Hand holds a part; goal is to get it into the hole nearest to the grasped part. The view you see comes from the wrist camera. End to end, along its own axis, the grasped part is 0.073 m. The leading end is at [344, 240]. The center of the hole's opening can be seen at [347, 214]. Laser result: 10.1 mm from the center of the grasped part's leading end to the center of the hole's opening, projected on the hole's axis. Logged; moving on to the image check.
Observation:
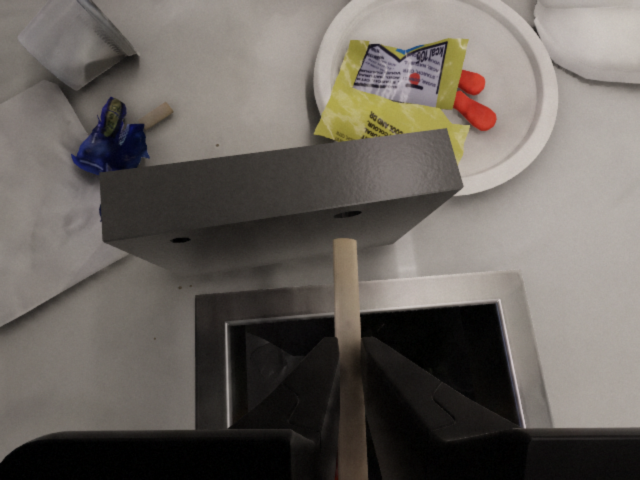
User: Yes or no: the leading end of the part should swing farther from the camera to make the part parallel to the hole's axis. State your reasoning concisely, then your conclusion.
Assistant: If it were straight, the part would be seen about 78° from end-on
It's seen about 69° from end-on
Its tail end leans 78 - 69 = 9° closer to the camera, so its leading end points farther from the camera
Final answer: No
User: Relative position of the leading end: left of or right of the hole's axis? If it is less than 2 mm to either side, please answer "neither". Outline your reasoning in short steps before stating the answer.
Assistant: Leading end at [344, 240], hole at [347, 214]
Gap along the axis ≈ 10.1 mm
Pushed straight in, it lands at [338, 213]
Its miss has a component of 8.2 px left
Scale that way ≈ 2.8 px/mm
Offset = 8.2 / 2.8 = 2.9 mm
Final answer: Left
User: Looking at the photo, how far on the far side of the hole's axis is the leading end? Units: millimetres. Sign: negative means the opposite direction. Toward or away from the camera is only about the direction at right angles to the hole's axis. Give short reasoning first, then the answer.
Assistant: Leading end at [344, 240], hole at [347, 214]
Gap along the axis ≈ 10.1 mm
Pushed straight in, it lands at [338, 213]
Its miss has a component of 3.1 px closer to the camera
Scale that way ≈ 0.77 px/mm
Offset = 3.1 / 0.77 = 4.0 mm
Final answer: -4.0
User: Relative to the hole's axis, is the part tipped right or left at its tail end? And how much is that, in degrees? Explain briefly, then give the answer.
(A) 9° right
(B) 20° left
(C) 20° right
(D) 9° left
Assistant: Leading end at [344, 240]
50 mm back along its center line: [350, 398]
If it were straight, that would be at [375, 392]
The difference has a component of 24.5 px left
At about 3.27 px/mm, that's 24.5 / 3.27 = 7.5 mm
Its tail end leans asin(7.5 / 50) = 9° that way, so its leading end points right
Final answer: D
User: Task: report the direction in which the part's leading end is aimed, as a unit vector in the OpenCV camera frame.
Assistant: [-0.01, -0.93, 0.36]
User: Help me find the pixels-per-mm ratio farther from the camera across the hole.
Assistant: 0.7
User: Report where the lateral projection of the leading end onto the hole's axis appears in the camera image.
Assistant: [353, 241]
